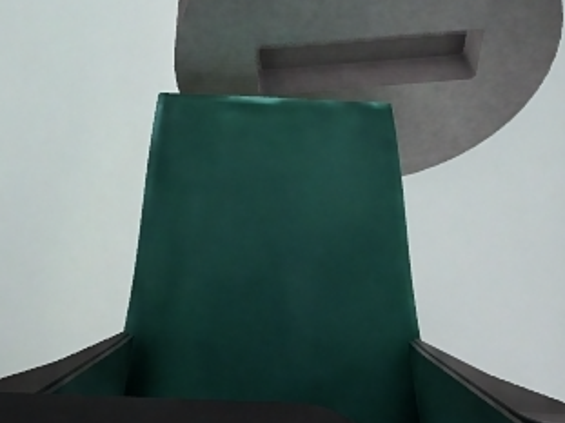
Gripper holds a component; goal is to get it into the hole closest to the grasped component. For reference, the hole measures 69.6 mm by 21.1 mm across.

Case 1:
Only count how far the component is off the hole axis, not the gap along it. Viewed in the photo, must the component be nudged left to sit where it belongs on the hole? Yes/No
No
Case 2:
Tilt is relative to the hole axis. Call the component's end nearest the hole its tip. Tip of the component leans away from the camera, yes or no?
No
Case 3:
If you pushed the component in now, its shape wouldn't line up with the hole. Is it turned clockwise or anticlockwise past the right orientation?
It's turned clockwise past it.
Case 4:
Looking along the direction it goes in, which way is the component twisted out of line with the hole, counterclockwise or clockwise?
It's twisted 4° clockwise out of line.
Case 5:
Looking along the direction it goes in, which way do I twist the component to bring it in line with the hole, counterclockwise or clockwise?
Twist it 4° counterclockwise.
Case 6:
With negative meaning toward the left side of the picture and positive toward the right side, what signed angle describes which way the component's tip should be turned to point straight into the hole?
-7°
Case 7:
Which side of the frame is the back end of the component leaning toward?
Left
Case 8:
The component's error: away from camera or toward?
Away from the camera.
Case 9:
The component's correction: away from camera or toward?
Toward the camera.
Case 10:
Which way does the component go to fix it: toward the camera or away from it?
Toward the camera, 4 mm.
